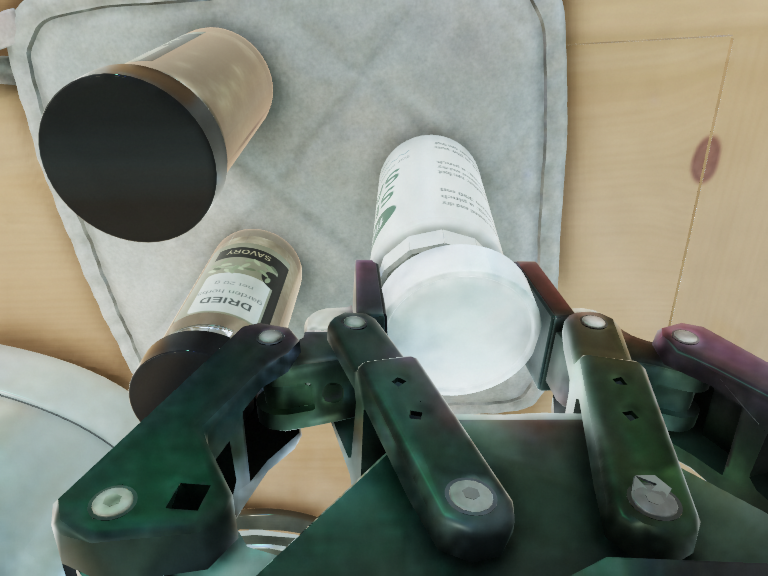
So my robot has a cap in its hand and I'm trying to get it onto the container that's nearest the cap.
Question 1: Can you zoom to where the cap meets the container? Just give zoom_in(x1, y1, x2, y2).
zoom_in(280, 160, 570, 450)
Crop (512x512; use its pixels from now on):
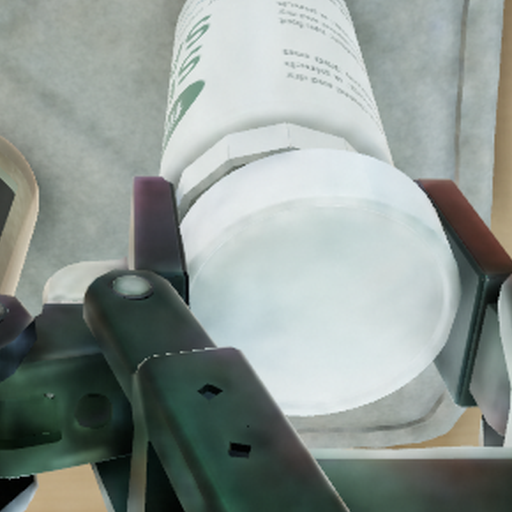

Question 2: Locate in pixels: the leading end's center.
(305, 264)

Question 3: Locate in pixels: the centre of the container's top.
(280, 249)

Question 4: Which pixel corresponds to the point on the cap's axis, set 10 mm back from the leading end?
(315, 306)

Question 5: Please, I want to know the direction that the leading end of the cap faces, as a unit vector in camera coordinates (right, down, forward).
[-0.05, -0.58, 0.81]

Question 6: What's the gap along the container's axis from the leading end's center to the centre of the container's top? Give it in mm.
4.9 mm

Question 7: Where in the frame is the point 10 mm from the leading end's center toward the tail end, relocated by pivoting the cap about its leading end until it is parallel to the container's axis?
(311, 302)

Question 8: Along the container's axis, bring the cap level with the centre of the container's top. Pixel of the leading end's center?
(303, 246)

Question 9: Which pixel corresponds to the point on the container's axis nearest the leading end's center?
(282, 266)

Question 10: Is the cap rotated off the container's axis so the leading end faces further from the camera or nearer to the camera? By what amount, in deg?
5° nearer

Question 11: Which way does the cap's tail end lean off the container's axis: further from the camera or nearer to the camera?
Further

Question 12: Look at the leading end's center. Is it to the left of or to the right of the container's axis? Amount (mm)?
3.6 mm right

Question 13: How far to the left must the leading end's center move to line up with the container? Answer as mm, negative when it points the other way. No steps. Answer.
3.6

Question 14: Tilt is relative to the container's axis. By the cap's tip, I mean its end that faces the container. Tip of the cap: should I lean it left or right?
Right.

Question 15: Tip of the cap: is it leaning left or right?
Left.
